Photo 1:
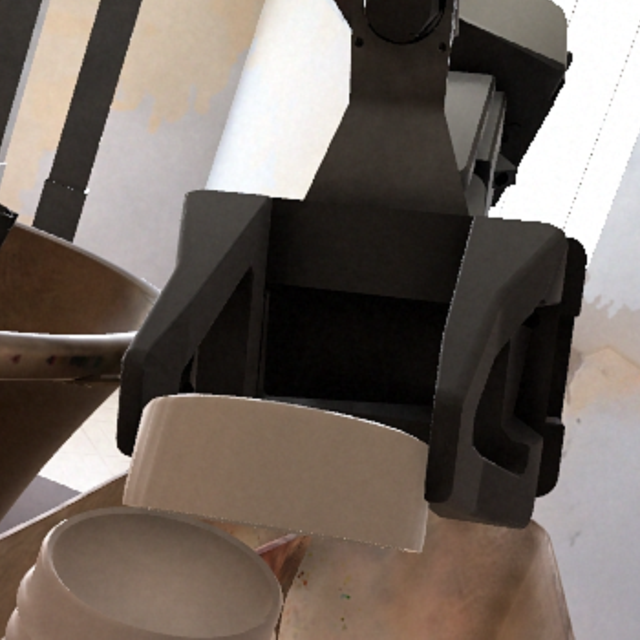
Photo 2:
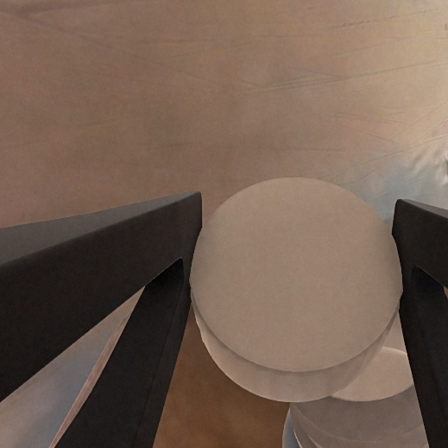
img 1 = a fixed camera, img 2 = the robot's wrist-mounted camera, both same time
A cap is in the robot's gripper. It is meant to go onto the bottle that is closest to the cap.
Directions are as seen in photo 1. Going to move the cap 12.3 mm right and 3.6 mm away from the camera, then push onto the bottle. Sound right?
No. That move goes the wrong way. Tilt the cap's top 7.9° right and 24.7° towards the camera, pivoting on its bottom. Shift the cap 12.3 mm left and 3.6 mm away from the camera. Then slide it straight on.
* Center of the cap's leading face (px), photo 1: (273, 528)
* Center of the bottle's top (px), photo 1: (168, 564)
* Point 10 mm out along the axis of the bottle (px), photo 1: (189, 500)
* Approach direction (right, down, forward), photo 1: [-0.33, 0.94, 0.10]
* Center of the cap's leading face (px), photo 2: (294, 290)
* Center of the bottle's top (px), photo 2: (361, 327)
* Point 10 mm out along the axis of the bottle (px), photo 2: (354, 290)
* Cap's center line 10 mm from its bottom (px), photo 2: (296, 265)
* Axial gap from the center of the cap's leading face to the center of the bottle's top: 11.2 mm
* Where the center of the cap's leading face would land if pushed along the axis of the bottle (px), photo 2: (303, 331)
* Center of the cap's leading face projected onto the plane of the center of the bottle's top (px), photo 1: (247, 602)

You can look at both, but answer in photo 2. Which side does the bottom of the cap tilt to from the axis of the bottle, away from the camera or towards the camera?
Away

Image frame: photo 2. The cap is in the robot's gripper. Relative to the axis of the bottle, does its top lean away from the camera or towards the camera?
Towards

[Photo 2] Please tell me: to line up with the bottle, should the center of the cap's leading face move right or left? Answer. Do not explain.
Right

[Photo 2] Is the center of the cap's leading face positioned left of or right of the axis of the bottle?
Left

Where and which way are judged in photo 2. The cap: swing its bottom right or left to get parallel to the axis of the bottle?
Right

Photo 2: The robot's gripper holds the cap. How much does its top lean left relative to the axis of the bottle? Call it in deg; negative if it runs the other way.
-10.6
